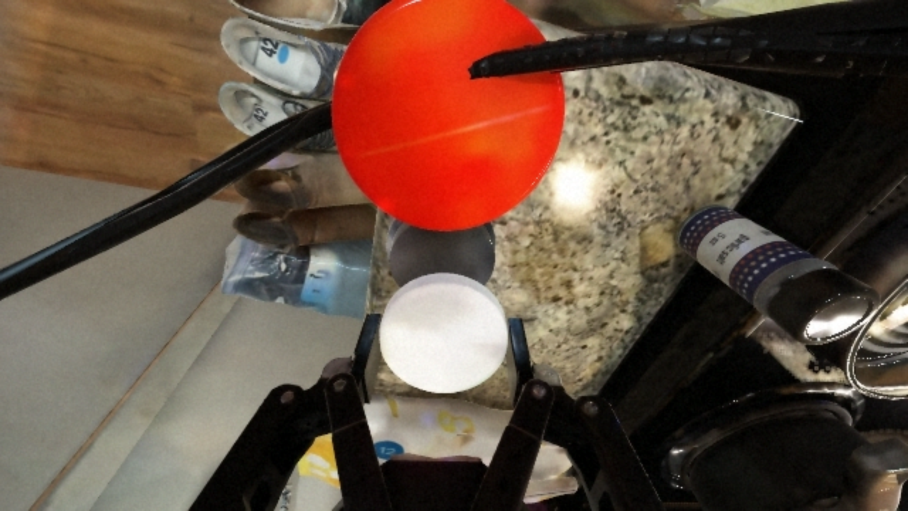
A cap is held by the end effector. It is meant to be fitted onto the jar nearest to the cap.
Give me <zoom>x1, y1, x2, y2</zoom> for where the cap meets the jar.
<zoom>340, 120, 610, 390</zoom>
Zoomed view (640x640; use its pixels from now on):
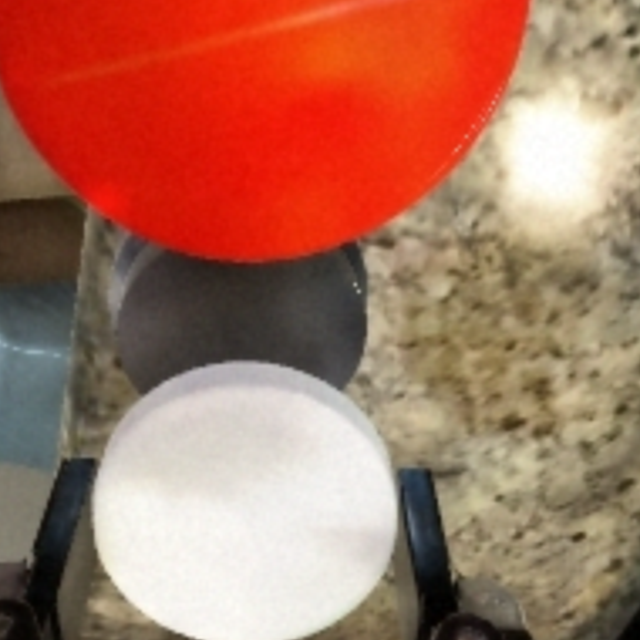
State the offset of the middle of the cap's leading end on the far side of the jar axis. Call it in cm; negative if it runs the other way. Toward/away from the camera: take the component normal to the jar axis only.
2.56
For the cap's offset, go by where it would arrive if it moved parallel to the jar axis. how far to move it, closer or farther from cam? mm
closer, 25.6 mm
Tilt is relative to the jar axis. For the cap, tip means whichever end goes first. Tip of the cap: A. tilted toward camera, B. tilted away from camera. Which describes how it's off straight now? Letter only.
B
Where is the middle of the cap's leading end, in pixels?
(246, 495)
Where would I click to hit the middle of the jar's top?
(243, 341)
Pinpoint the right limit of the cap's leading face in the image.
(394, 488)
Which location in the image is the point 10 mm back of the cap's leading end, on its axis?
(244, 523)
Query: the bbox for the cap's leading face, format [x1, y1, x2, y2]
[99, 360, 392, 613]
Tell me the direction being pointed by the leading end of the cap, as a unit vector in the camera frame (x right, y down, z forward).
[0.01, -0.37, 0.93]
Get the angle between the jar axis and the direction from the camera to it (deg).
35 deg
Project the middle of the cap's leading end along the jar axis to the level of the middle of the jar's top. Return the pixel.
(240, 426)
